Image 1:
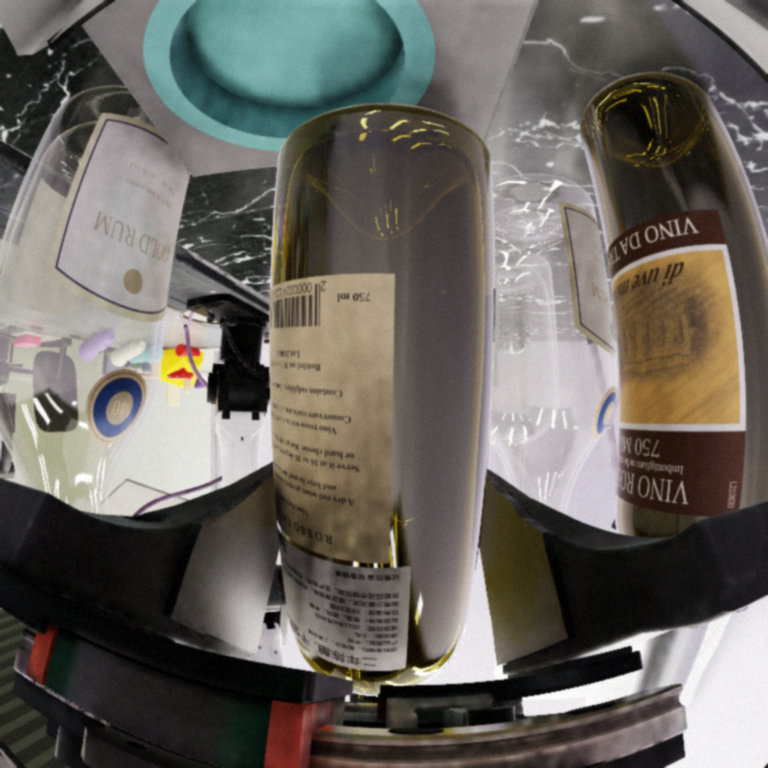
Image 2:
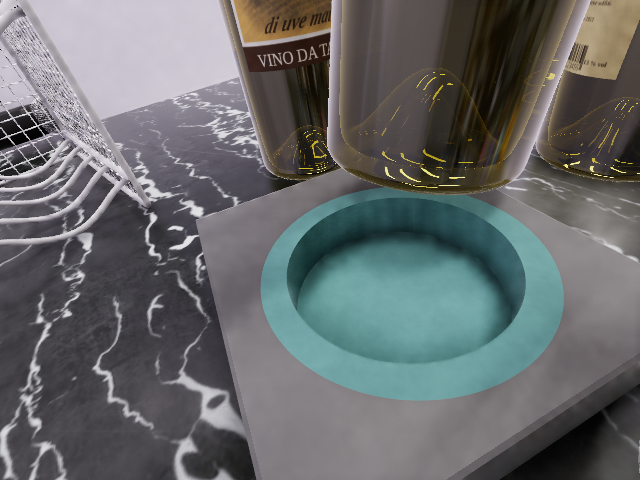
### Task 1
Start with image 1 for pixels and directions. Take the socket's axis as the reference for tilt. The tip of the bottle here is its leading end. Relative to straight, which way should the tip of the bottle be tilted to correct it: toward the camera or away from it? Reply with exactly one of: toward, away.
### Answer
away
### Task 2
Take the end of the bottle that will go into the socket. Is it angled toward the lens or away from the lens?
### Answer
Toward the lens
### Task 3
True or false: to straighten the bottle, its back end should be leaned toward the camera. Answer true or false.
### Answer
true
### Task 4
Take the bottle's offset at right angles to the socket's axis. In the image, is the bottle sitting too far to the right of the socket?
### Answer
Yes
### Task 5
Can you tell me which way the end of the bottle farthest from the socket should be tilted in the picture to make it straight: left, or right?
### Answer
Left
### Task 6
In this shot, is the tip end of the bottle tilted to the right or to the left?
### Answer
It's tilted to the left.
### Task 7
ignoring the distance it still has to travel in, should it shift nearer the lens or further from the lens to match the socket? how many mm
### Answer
nearer the lens, 27.4 mm
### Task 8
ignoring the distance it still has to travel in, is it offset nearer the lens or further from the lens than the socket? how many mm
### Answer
further from the lens, 27.4 mm
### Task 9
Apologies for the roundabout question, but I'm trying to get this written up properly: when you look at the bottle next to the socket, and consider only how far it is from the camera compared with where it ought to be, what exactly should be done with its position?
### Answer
Move it closer to the camera
